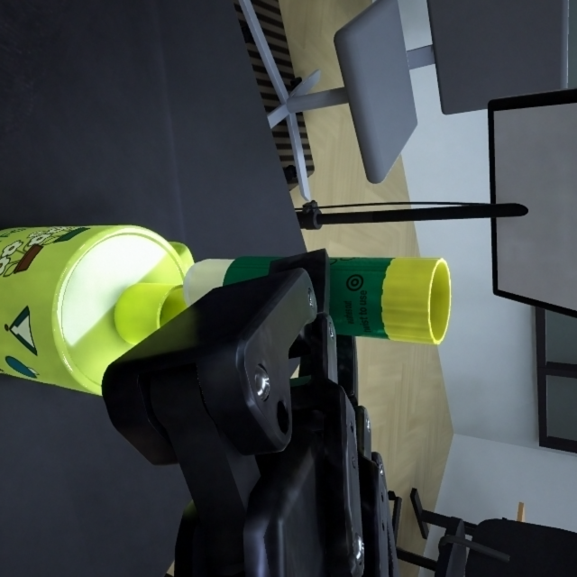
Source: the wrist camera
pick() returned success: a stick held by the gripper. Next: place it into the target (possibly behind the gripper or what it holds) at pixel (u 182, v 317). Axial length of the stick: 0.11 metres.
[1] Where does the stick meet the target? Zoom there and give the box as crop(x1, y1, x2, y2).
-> crop(140, 130, 480, 470)
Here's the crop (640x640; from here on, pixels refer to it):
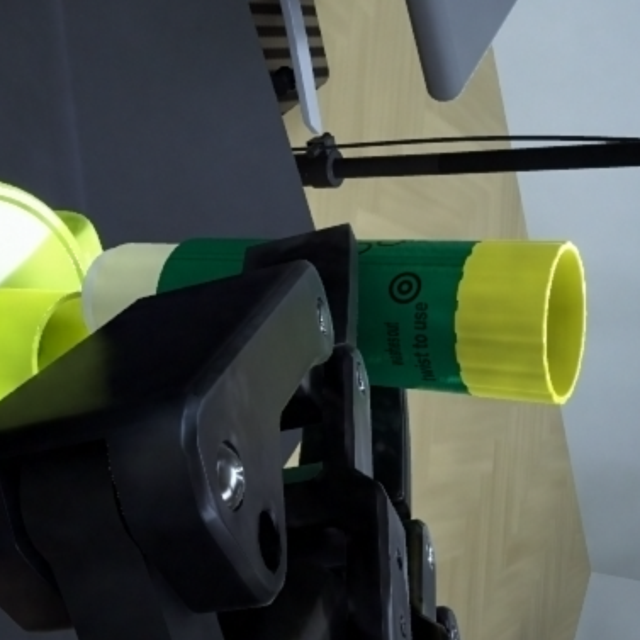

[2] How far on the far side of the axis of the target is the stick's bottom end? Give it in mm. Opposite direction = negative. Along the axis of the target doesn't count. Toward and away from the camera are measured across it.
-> 4.9

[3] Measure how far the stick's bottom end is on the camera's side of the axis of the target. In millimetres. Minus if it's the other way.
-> -4.9

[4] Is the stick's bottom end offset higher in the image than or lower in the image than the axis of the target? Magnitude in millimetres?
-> higher, 14.4 mm

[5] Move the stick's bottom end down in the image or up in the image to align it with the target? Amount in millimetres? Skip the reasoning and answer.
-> down, 14.4 mm

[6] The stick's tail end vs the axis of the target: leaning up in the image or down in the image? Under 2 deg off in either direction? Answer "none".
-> none

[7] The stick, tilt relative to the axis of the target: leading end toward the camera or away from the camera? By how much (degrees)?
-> 0 deg

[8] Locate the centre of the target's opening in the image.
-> (79, 354)

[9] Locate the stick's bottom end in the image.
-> (114, 297)

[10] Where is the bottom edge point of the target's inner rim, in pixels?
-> (74, 411)

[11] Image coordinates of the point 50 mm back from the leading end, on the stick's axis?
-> (288, 307)

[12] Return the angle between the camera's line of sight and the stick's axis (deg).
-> 48 deg

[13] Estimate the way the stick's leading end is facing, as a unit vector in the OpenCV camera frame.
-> [-0.85, -0.04, 0.52]

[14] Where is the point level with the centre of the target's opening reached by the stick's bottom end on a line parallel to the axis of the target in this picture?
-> (98, 297)
